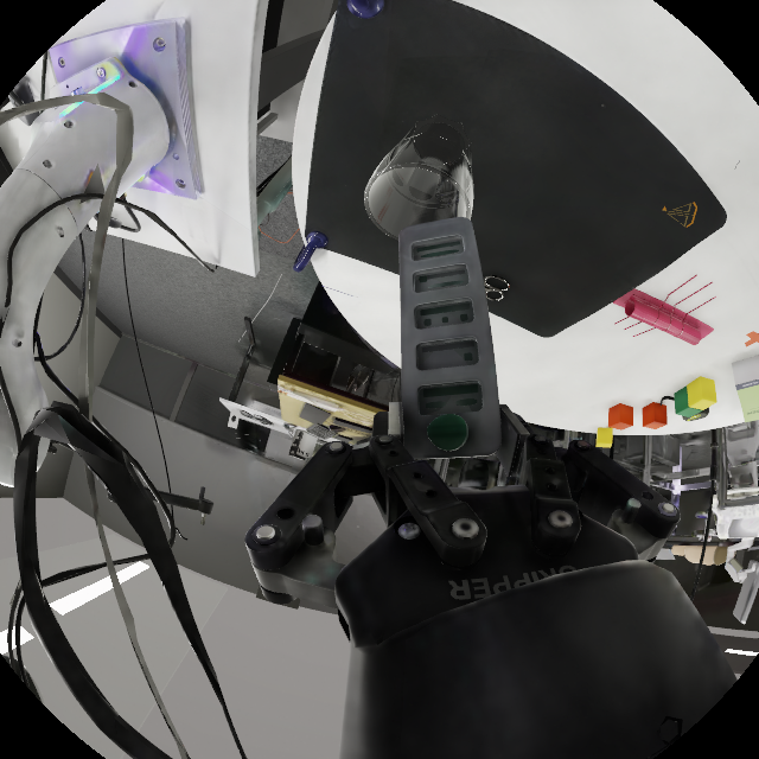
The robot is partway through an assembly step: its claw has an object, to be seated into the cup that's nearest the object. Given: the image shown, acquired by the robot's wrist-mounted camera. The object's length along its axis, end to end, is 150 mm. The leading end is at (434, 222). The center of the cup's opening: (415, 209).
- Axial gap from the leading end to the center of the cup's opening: 14.7 mm
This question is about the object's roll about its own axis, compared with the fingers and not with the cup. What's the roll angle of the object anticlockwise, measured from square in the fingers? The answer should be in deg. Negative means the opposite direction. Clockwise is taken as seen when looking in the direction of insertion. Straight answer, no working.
19
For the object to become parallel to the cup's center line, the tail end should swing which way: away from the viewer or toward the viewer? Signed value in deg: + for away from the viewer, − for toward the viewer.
-1
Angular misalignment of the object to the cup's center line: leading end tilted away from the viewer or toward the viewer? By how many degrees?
1° toward
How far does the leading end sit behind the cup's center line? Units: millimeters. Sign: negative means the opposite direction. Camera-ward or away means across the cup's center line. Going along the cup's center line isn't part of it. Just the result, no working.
-4.8
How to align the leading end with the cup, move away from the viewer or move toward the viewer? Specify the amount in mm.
4.8 mm away
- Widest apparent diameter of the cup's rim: 101 px
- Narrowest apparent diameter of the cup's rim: 74 px
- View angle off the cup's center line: 40°
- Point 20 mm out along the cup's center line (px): (410, 226)
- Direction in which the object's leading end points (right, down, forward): [0.01, -0.95, 0.31]
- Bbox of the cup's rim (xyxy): [367, 167, 466, 244]
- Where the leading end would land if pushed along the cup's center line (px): (437, 210)
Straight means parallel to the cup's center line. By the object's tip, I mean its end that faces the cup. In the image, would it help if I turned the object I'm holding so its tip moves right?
Yes
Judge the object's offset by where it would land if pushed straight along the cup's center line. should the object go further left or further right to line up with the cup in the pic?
further left
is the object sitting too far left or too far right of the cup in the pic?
too far right
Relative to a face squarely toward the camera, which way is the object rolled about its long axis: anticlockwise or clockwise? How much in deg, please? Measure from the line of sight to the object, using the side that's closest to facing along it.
7° anticlockwise
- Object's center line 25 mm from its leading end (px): (437, 249)
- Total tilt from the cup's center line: 14°
